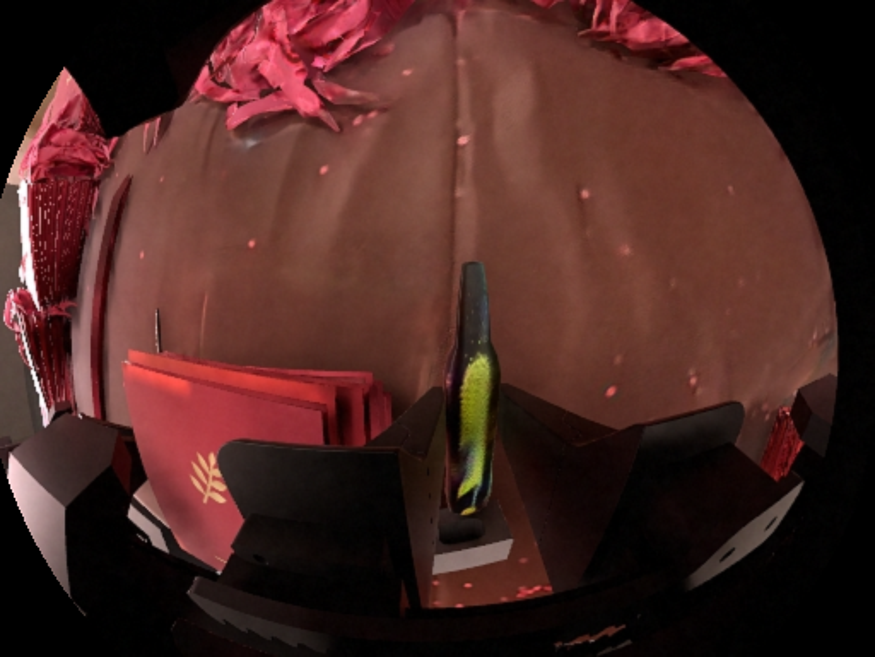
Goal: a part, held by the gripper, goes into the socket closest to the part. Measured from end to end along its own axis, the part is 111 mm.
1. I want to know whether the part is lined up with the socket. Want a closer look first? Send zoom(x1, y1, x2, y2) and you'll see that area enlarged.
zoom(360, 370, 550, 560)
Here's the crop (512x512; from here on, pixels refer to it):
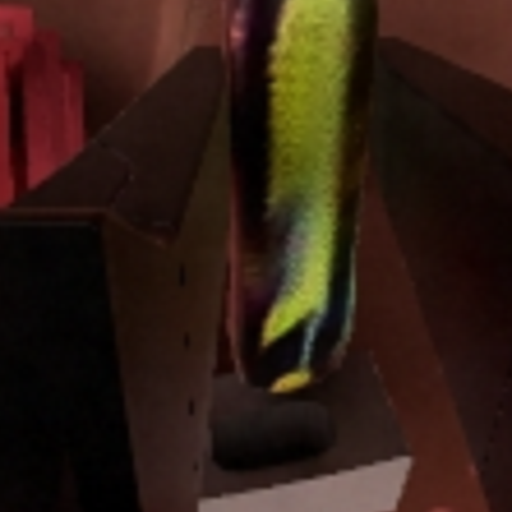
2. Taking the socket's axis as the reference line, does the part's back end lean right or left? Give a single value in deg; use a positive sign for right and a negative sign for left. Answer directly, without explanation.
0
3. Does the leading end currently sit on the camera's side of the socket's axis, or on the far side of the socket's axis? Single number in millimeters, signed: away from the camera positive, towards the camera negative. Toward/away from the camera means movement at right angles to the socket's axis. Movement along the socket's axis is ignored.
11.3
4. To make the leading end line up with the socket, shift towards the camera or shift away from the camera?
towards
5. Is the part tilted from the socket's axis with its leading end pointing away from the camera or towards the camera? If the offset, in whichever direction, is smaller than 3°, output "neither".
neither
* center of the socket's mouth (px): [272, 436]
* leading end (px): [287, 380]
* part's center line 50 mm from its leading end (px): [297, 172]
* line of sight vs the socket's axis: 29°
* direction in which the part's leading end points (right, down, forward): [0.03, 0.92, 0.38]
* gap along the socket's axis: 1.0 mm
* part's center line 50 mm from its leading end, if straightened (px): [300, 177]
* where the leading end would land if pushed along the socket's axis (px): [287, 383]
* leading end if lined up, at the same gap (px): [272, 433]
